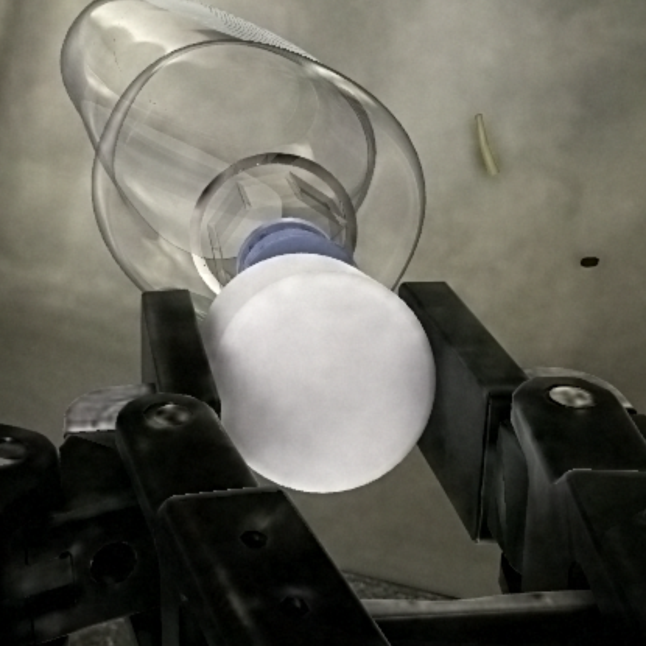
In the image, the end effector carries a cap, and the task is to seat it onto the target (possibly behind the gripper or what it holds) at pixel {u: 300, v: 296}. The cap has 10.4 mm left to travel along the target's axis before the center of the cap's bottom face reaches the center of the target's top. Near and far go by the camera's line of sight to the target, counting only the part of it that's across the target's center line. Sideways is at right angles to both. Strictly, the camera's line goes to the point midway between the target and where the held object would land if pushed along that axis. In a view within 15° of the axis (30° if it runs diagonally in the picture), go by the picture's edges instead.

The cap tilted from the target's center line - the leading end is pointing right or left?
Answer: Left

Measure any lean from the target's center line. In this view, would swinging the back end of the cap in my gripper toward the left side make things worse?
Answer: No

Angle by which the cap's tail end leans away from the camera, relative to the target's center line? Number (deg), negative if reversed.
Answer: -9.0

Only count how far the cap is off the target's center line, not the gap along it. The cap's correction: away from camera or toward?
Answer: Toward the camera.
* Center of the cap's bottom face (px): x=299, y=356
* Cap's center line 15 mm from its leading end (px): x=321, y=379
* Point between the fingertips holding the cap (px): x=298, y=340
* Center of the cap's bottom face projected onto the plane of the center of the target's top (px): x=289, y=330
